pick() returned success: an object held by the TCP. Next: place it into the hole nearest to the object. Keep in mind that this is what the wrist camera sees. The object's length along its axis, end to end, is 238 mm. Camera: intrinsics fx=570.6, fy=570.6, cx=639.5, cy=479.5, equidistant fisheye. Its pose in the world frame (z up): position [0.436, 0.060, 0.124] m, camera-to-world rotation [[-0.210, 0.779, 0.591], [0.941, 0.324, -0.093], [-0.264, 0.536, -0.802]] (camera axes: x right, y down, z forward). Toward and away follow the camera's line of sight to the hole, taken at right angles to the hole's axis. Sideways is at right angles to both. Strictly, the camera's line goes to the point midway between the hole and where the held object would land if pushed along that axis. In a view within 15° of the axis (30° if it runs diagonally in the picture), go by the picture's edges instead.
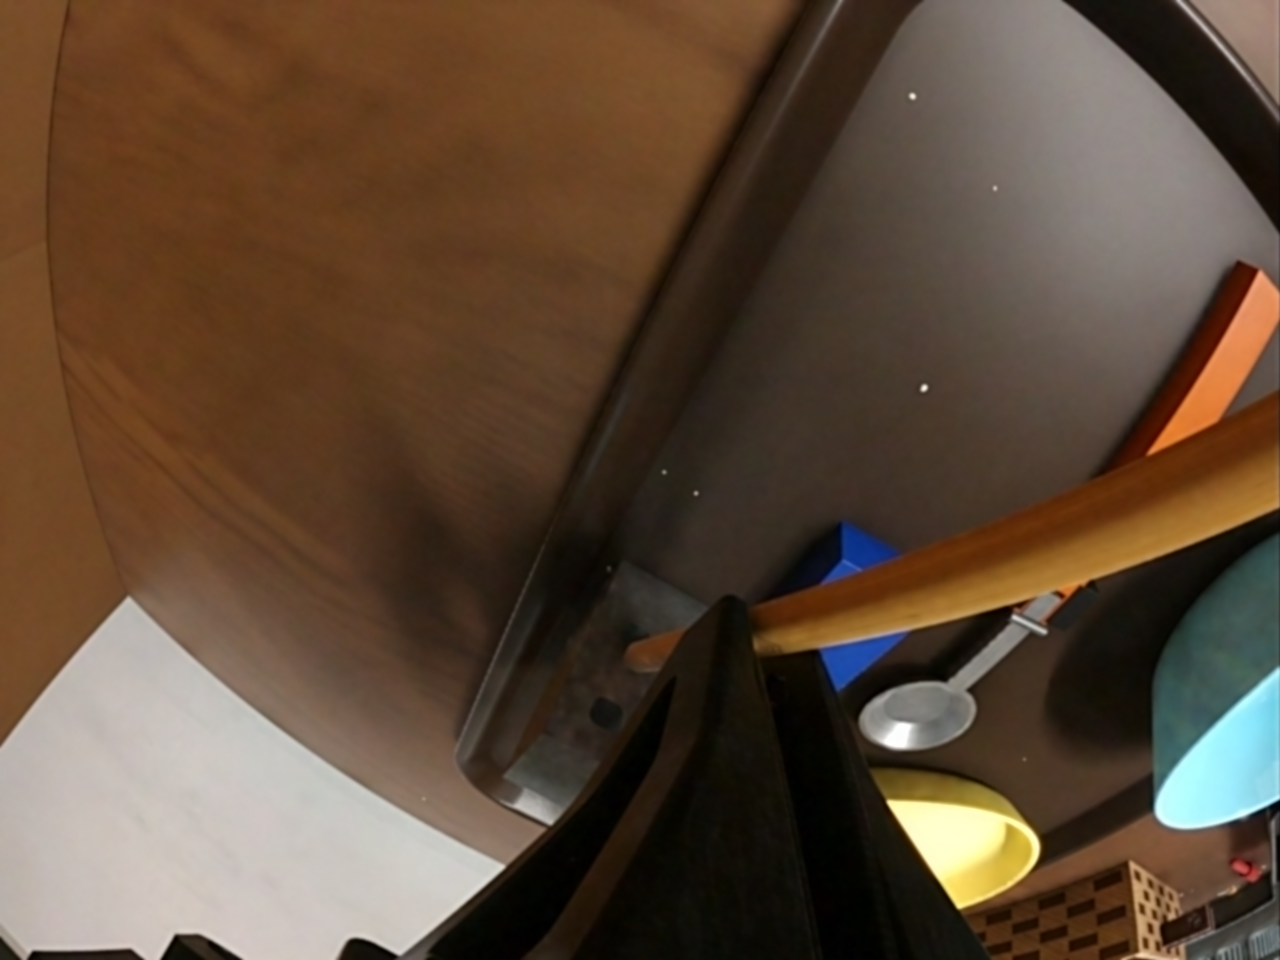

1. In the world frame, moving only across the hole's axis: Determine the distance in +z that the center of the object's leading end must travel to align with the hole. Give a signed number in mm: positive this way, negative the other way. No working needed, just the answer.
-7.8
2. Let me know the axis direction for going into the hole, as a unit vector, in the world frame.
[0.97, -0.24, 0.00]
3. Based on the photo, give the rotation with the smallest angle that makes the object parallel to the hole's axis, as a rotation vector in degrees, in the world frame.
[-7, -26, 2]
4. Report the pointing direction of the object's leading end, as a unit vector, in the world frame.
[0.86, -0.25, -0.45]
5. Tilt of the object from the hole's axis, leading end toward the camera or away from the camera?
away
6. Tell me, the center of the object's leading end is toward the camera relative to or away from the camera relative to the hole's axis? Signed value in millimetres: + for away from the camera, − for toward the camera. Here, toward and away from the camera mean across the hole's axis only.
-7.0
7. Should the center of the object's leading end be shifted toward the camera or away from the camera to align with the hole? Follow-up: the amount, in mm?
away, 7.0 mm
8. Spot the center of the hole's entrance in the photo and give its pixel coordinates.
(635, 637)
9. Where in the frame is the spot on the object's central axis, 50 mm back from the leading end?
(719, 640)
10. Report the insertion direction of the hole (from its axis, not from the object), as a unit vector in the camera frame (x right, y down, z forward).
[-0.43, 0.68, 0.60]
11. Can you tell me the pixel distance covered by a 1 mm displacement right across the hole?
3.7
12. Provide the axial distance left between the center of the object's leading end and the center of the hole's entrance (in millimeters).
2.2 mm
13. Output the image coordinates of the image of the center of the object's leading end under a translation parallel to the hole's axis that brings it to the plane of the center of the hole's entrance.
(632, 661)
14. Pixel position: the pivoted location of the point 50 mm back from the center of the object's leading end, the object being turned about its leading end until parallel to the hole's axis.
(745, 538)
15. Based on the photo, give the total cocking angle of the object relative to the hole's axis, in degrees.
27°
